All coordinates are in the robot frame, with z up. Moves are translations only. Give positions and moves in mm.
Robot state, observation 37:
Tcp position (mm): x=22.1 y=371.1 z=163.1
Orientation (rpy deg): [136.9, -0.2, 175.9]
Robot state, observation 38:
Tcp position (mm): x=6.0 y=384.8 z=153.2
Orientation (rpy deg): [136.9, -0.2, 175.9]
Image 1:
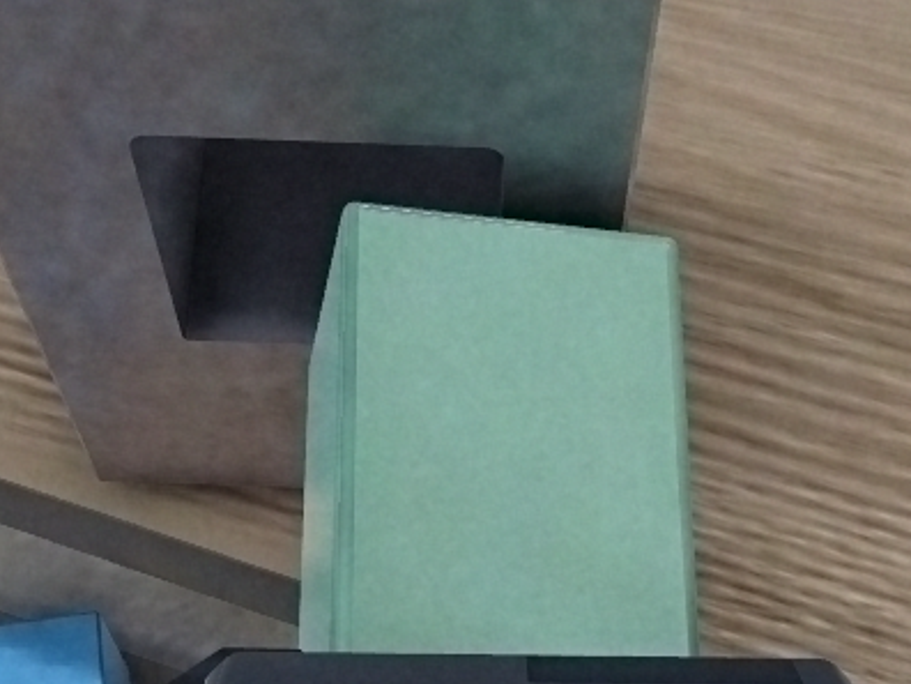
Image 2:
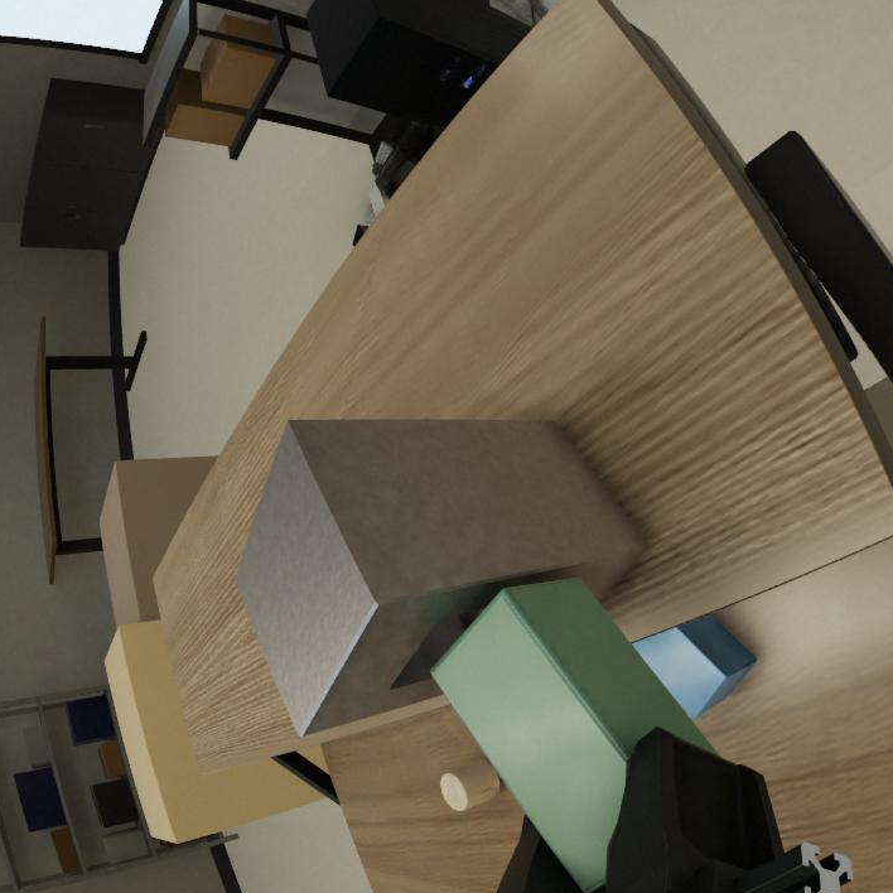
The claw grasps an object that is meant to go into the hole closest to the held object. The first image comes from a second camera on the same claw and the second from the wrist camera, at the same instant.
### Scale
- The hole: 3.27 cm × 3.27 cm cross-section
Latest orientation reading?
[136.9, -0.2, 175.9]
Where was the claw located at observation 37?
x=22.1 y=371.1 z=163.1
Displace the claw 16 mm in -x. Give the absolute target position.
x=-10.0 y=384.8 z=153.2
